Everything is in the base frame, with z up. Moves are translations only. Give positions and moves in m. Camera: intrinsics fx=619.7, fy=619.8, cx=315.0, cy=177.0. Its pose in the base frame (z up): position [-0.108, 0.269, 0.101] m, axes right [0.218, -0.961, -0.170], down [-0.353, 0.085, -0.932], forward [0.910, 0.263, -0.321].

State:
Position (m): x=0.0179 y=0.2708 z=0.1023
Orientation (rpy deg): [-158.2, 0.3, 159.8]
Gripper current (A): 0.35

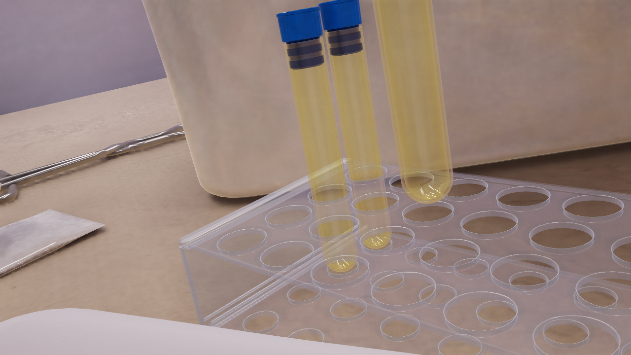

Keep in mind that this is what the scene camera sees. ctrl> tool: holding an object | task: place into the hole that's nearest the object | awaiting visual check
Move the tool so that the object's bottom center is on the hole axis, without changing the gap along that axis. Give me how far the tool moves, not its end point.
x=0.0023 y=-0.0028 z=0.0000

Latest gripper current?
0.35 A
